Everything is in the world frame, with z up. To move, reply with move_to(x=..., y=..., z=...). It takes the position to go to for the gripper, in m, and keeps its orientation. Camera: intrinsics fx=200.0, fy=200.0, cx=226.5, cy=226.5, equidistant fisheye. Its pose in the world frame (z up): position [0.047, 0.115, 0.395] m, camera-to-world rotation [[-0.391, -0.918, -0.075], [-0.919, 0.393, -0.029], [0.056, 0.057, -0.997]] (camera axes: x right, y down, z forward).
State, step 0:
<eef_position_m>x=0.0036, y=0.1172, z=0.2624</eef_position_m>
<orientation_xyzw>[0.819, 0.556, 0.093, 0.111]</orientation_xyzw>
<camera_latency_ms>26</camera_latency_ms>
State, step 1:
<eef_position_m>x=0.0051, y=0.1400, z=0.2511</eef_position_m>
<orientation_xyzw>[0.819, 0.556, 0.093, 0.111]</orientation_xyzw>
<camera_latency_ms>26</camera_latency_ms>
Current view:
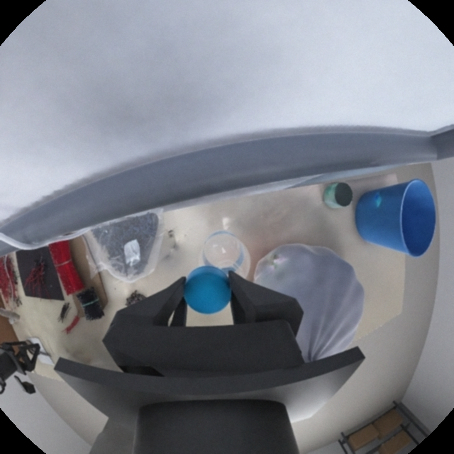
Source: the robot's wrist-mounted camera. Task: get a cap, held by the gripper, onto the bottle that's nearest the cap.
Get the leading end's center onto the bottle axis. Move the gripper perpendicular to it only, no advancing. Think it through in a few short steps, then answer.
Now at x=0.0051, y=0.1400, z=0.2511
Move by x=-0.0124, y=-0.0130, z=0.0000
x: 0.0051 - 0.0124 = -0.0073
y: 0.1400 - 0.0130 = 0.1270
z: 0.2511 + 0.0000 = 0.2511
Final answer: move_to(x=-0.0073, y=0.1270, z=0.2511)

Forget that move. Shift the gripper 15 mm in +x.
move_to(x=0.0201, y=0.1400, z=0.2511)
